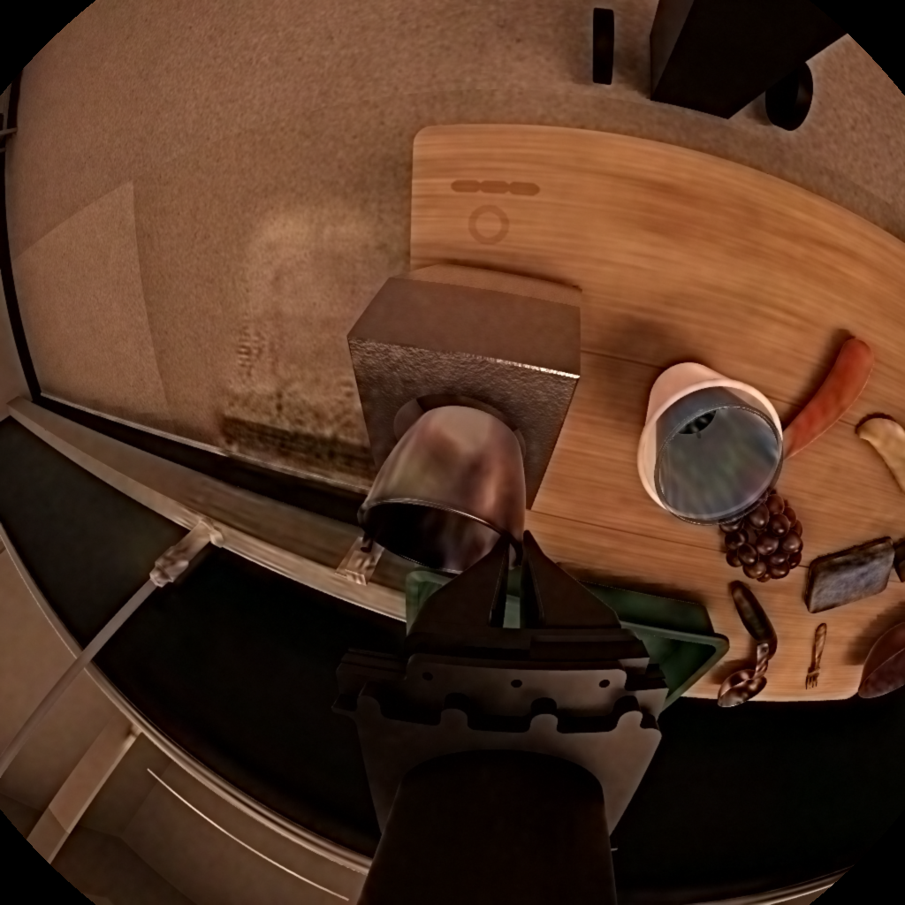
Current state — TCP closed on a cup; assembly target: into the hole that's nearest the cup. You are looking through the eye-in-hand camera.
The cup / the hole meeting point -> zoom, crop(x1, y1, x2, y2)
crop(320, 330, 620, 630)
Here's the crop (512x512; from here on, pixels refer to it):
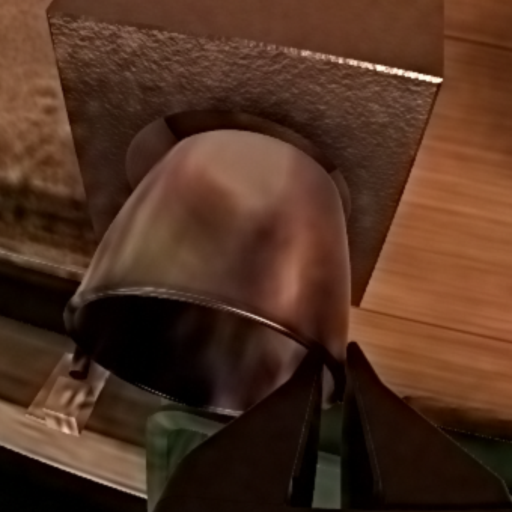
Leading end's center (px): (250, 187)
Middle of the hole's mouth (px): (235, 193)
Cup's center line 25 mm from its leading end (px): (230, 258)
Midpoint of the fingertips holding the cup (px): (335, 362)
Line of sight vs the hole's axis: 53°
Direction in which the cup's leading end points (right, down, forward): [0.24, -0.79, 0.56]
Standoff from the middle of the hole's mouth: 5 mm
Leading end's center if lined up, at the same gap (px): (231, 205)
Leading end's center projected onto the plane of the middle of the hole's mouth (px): (254, 174)
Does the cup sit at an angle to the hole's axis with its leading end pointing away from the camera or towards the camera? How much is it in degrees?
1° towards
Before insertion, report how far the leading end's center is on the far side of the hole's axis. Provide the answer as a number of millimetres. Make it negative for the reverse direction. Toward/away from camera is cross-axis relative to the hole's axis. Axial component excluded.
-11
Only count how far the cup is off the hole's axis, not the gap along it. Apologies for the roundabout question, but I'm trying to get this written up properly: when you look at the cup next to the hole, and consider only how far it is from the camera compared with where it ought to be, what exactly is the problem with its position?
It's too close to the camera
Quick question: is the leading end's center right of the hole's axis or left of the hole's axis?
Right
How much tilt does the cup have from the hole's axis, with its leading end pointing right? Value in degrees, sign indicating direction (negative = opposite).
0
